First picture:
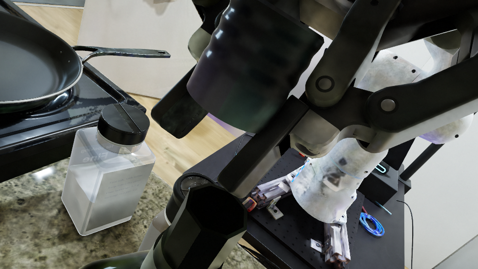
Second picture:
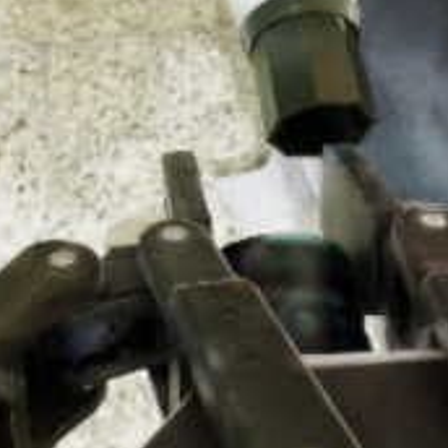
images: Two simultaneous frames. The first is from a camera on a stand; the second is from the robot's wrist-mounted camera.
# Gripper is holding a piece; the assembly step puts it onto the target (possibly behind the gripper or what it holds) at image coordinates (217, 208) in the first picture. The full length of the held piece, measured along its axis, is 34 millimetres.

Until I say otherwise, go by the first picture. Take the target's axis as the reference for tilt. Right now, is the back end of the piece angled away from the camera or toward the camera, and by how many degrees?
Away from the camera, 7.8 degrees

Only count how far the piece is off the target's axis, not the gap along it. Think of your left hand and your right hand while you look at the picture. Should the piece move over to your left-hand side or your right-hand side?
It should move over to the right-hand side.

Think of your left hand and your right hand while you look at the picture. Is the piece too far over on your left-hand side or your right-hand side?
It's too far over on the left-hand side.

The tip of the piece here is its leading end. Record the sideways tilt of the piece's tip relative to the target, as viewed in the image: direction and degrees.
Left, 2.4°

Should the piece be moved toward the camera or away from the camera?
toward the camera

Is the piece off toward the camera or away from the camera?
away from the camera

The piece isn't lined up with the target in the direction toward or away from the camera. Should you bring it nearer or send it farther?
Nearer
